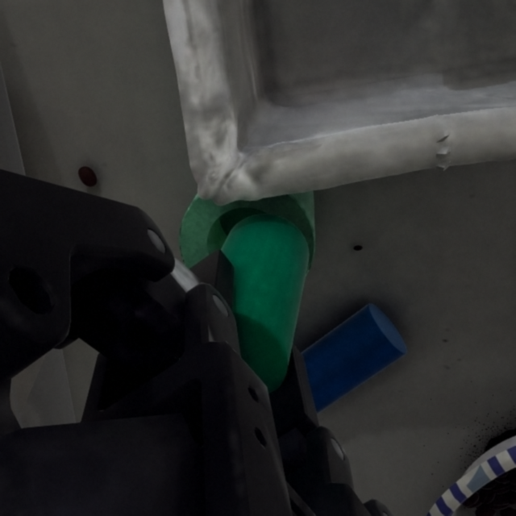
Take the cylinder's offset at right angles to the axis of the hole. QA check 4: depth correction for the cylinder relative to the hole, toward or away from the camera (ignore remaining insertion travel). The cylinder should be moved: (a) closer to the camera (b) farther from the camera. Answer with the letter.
b
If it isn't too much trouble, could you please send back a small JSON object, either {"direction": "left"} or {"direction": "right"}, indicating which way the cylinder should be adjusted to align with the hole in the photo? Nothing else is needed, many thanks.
{"direction": "left"}
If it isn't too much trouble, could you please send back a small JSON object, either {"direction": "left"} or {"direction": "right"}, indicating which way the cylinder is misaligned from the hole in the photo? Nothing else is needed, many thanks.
{"direction": "right"}
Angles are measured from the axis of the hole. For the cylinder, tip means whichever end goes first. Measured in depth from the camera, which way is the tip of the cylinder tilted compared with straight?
Toward the camera
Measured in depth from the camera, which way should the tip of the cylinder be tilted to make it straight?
Away from the camera
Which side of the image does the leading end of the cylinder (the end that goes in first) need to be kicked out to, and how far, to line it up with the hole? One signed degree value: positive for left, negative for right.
4°
